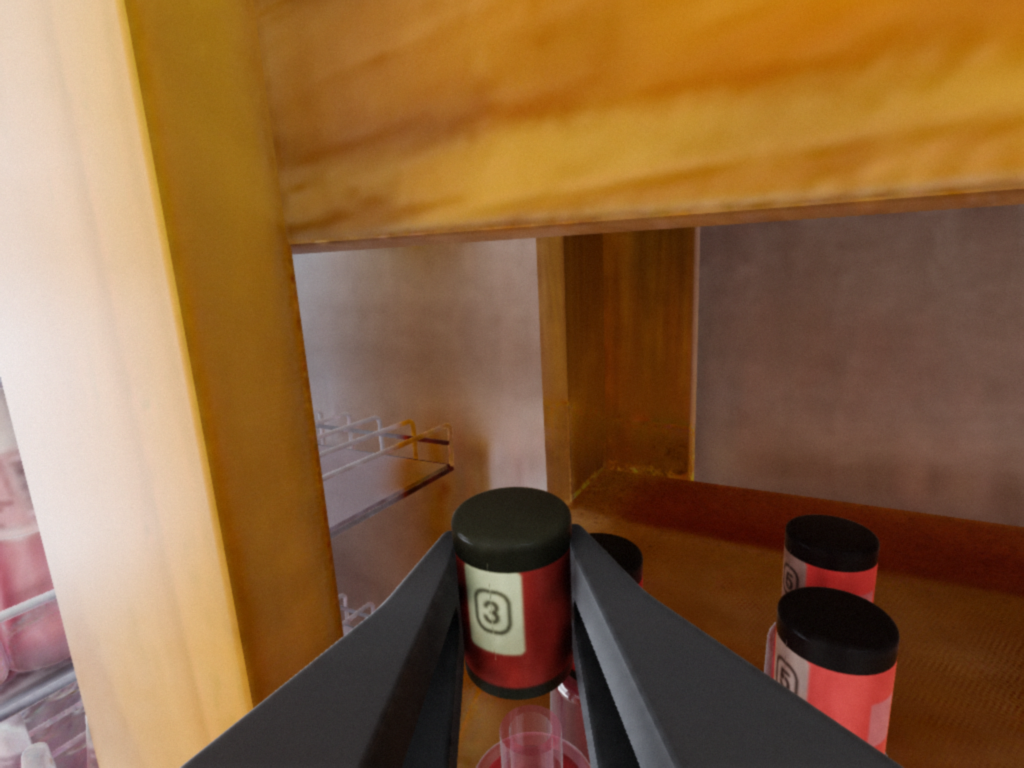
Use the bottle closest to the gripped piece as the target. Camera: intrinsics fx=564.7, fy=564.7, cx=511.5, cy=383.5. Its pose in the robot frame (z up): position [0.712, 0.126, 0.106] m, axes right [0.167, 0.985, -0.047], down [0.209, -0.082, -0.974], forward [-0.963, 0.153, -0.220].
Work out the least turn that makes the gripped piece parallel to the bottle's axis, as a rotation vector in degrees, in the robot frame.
[-1, -3, 0]

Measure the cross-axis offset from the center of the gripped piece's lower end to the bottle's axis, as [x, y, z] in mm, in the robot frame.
[-1.3, 1.7, 0.0]

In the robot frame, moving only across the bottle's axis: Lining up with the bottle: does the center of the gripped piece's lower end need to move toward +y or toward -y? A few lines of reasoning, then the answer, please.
Move to the right ≈ 1.5 mm, along [0.15, 0.99, 0.00]
Move away from the viewer ≈ 1.5 mm, along [-0.99, 0.15, 0.00]
y: 1.5 × 0.99 + 1.5 × 0.15 = 1.7 mm
Answer: +y

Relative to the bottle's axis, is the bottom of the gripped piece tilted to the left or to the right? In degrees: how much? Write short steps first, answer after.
Bottom at (519, 655)
30 mm back along its center line: (511, 520)
If it were straight, that would be at (512, 516)
The difference has a component of 1.1 px to the left
At about 5.39 px/mm, that's 1.1 / 5.39 = 0.2 mm
Its rear end leans asin(0.2 / 30) = 0° that way
Answer: 0°

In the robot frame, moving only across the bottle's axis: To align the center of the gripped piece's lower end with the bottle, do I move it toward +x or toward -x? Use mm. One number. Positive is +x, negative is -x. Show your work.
Move to the right ≈ 1.5 mm, along [0.15, 0.99, 0.00]
Move away from the viewer ≈ 1.5 mm, along [-0.99, 0.15, 0.00]
x: 1.5 × 0.15 + 1.5 × -0.99 = -1.3 mm
Answer: -1.3

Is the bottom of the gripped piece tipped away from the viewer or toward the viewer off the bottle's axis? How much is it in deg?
3° away

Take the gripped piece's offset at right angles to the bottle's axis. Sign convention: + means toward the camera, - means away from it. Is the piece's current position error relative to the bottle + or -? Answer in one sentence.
The error is +.

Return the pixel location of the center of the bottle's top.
(530, 728)

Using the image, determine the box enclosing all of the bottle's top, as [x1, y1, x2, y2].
[499, 704, 562, 755]

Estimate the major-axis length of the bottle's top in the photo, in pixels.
63

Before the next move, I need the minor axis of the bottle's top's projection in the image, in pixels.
50

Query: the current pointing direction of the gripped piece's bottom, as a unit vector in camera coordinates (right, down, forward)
[0.05, 0.96, 0.27]

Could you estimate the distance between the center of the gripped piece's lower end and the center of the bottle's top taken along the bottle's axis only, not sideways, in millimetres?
18.9

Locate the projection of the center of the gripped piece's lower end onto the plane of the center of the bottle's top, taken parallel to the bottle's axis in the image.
(523, 735)
